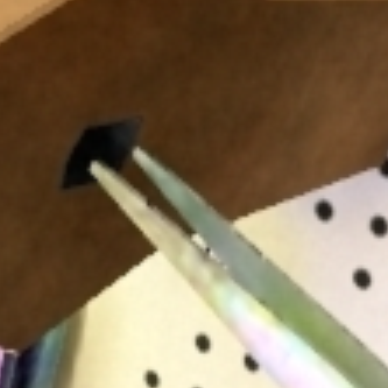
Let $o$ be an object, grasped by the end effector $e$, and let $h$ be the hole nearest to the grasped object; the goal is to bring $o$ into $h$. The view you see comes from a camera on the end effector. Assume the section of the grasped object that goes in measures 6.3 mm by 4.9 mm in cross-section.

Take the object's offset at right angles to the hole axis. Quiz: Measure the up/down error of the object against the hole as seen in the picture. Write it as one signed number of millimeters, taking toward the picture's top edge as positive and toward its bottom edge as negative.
+1 mm

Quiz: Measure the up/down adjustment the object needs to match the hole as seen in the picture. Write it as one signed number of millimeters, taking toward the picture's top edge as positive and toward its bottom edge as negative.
-1 mm

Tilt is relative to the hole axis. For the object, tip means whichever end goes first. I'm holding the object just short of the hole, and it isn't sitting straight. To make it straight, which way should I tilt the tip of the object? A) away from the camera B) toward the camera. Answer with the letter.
A

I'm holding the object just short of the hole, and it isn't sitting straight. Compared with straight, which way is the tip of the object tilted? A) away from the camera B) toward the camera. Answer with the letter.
B

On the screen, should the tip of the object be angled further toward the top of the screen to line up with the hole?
No

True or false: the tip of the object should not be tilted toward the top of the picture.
True

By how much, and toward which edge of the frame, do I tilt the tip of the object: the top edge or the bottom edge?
5° toward the bottom edge
